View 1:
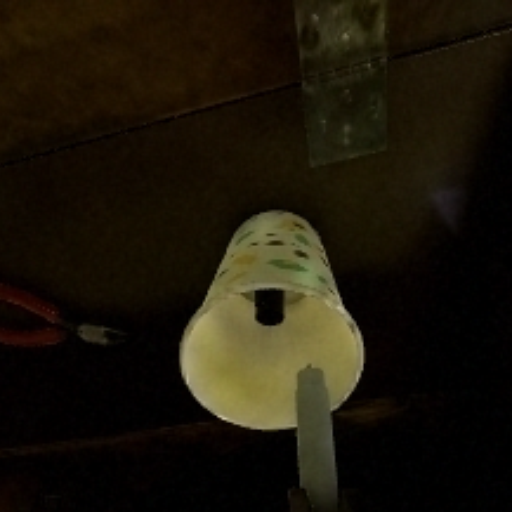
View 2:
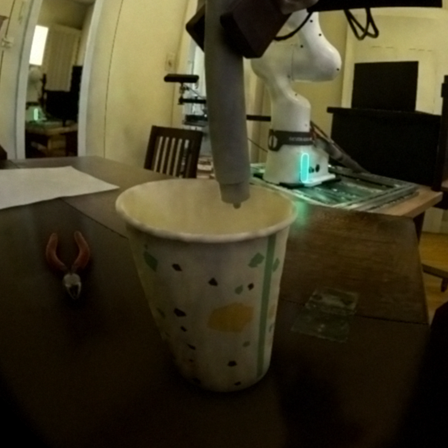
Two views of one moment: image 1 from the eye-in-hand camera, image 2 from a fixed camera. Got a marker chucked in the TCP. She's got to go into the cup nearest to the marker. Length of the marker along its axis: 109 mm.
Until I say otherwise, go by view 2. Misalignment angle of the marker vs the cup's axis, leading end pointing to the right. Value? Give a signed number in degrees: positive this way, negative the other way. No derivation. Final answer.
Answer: +9

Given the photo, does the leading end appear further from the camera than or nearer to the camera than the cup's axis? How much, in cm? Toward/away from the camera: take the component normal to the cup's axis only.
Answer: nearer, 1.11 cm

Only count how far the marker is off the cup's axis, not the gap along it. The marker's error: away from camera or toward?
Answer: Toward the camera.

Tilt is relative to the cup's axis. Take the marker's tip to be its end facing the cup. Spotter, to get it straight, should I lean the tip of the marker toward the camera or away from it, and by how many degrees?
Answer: Toward the camera, 11°

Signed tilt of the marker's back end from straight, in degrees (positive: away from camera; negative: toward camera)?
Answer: -11°

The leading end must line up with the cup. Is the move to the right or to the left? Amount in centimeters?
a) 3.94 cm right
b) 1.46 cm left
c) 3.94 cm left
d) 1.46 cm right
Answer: b

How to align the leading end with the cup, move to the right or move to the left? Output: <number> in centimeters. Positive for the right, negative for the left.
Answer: -1.46
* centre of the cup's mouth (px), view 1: (271, 369)
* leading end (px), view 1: (309, 364)
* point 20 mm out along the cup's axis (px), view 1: (271, 397)
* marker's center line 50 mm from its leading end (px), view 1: (316, 459)
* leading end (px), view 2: (237, 208)
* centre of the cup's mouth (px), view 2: (206, 200)
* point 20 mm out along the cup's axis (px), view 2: (207, 160)
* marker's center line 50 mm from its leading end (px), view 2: (225, 97)
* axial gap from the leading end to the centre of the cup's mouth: 0.01 cm
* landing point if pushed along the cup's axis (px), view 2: (237, 208)
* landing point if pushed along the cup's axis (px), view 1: (309, 364)

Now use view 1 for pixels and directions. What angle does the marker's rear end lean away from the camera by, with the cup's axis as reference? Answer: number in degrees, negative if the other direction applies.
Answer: +14

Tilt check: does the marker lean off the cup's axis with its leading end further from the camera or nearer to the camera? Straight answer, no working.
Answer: nearer
